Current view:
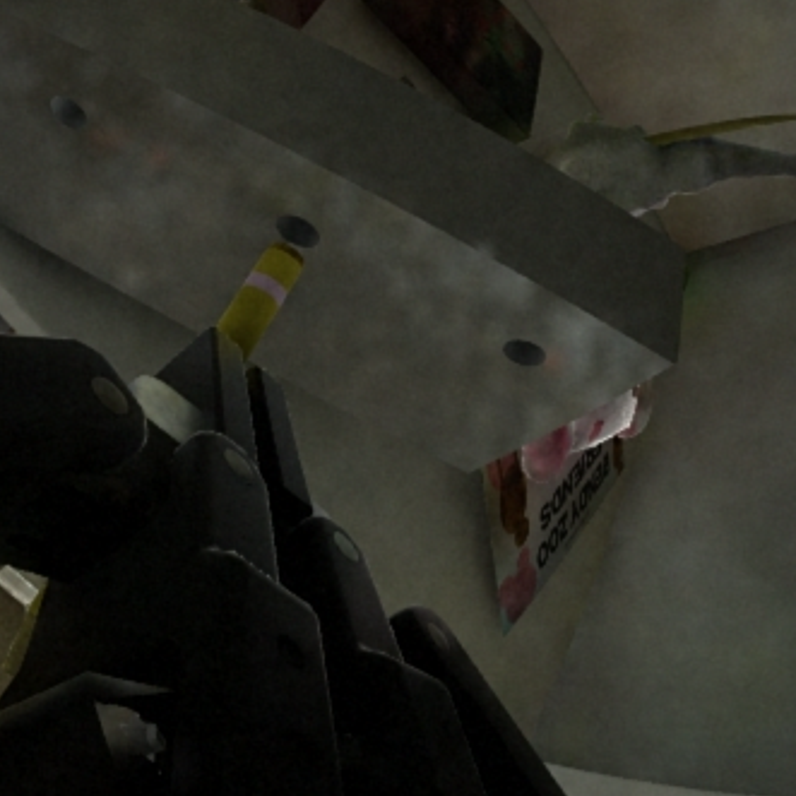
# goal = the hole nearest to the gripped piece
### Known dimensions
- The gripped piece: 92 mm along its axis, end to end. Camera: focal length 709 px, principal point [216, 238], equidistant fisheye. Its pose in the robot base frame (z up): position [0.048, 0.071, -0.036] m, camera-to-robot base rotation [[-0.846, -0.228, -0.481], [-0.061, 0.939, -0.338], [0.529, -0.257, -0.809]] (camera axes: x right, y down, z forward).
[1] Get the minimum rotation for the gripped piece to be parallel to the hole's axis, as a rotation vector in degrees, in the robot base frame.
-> [5, -3, 1]
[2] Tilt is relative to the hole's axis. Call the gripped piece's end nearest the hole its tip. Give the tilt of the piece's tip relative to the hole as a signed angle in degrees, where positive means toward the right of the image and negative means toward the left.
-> +4°
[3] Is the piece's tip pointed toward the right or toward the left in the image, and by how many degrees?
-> Toward the right, 4°
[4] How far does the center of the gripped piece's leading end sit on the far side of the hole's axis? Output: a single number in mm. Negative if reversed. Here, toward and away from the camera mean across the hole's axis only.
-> 0.0
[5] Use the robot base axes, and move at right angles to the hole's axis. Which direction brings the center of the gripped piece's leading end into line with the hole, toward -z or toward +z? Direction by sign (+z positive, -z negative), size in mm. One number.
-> -0.1
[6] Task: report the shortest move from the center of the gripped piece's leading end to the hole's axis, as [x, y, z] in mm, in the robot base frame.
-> [0.3, -0.2, -0.1]
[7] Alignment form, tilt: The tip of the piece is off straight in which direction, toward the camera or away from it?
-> The tip is off straight by 4° toward the camera.
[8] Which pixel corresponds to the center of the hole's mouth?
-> [297, 231]
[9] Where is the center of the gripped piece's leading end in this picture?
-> [287, 253]
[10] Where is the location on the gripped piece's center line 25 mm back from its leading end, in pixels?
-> [222, 357]
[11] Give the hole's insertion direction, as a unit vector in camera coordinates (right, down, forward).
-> [0.44, -0.73, 0.52]
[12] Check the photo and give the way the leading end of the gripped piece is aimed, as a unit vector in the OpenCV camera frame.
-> [0.51, -0.73, 0.45]
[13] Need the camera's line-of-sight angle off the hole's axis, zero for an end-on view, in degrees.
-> 55
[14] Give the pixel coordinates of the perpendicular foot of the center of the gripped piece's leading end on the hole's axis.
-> [286, 252]
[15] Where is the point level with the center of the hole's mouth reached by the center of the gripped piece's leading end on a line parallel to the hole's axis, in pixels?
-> [299, 232]
